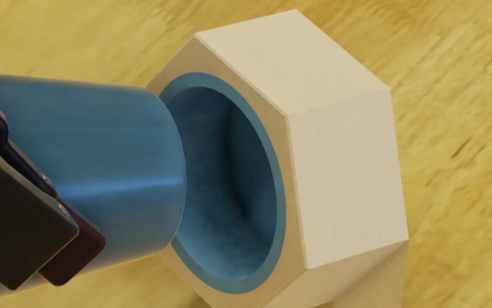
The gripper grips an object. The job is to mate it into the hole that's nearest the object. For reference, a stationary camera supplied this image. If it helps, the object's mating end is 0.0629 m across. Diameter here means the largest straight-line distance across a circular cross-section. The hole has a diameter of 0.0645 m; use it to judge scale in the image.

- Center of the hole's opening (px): (214, 183)
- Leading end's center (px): (145, 170)
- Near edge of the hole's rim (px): (271, 168)
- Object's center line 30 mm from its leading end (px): (63, 178)
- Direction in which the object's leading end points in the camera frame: [0.86, -0.08, 0.50]
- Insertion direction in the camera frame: [0.80, -0.21, 0.57]
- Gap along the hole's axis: 24.0 mm
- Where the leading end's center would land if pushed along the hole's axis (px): (203, 155)
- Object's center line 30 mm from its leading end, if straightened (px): (68, 191)
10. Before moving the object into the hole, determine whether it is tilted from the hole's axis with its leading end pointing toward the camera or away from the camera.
Toward
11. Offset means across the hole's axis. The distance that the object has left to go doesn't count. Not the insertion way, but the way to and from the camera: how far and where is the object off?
1.4 mm too far from the camera
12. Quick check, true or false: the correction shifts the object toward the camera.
True
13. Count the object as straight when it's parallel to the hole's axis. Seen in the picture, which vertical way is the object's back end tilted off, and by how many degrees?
Up, 8°
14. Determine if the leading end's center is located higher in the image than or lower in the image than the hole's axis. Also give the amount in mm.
Higher, 9.9 mm
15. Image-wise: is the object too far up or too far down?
Too far up
